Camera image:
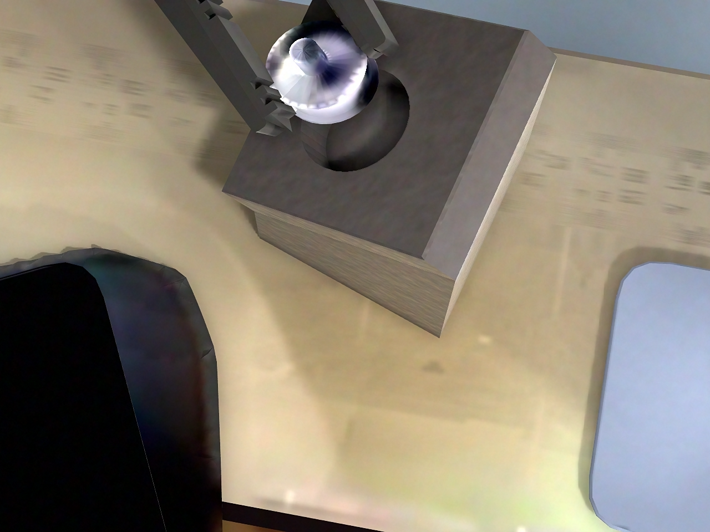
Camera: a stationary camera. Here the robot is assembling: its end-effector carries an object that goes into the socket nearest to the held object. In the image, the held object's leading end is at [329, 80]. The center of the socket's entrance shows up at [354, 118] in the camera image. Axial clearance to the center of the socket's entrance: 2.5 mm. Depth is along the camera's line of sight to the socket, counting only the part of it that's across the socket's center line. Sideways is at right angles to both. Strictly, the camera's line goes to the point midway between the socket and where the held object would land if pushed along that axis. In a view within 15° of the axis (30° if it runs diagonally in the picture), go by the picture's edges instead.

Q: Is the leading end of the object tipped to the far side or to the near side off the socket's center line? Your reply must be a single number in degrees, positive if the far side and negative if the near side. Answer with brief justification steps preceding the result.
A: If it were straight, the object would be seen about 46° from end-on
It's seen about 36° from end-on
Its back end leans 46 - 36 = 10° to the near side, so its leading end points to the far side
=> +10
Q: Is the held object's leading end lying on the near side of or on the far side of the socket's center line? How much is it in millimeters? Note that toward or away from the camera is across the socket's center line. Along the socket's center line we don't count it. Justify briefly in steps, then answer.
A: Leading end at [329, 80], socket at [354, 118]
Gap along the axis ≈ 2.5 mm
Pushed straight in, it lands at [335, 85]
Its miss has a component of 34.6 px to the far side
Scale that way ≈ 3.22 px/mm
Offset = 34.6 / 3.22 = 10.7 mm
=> far side, 10.7 mm
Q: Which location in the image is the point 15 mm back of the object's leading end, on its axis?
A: [300, 50]
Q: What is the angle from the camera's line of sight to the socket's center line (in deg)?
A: 44°
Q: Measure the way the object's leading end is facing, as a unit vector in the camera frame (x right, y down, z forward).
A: [0.40, 0.33, 0.85]
